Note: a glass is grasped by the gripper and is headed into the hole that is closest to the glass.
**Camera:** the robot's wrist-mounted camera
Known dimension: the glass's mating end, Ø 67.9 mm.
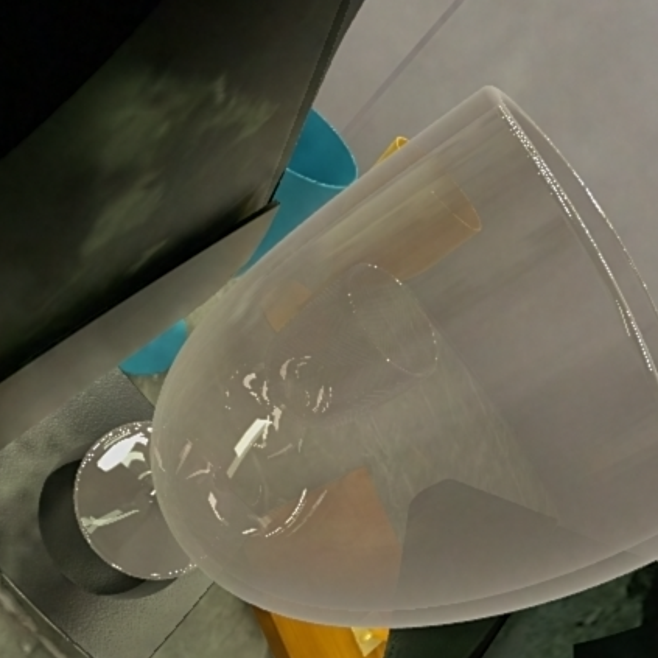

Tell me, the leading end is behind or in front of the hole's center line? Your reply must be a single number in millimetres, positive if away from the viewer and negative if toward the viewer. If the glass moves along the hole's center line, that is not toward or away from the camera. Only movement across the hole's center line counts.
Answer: 14.7

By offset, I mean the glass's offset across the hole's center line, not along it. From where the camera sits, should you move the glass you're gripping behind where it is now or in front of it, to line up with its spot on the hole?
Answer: In front

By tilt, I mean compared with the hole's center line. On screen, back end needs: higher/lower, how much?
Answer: Higher, 3°

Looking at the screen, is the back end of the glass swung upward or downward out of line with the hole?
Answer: downward

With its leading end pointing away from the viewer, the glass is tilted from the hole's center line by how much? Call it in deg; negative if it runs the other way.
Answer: 4

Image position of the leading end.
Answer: [155, 499]

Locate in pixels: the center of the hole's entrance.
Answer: [122, 517]

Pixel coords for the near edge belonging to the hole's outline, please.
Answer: [44, 546]

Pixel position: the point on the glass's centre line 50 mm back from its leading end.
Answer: [205, 485]

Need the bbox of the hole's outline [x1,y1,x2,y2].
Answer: [38, 439, 198, 599]

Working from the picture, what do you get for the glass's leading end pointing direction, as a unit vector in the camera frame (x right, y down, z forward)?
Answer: [-0.46, 0.49, 0.74]

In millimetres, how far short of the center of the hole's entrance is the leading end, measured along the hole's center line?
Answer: 5.7 mm

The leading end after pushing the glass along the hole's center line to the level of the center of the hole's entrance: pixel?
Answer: [150, 501]

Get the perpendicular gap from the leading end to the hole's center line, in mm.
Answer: 14.8 mm
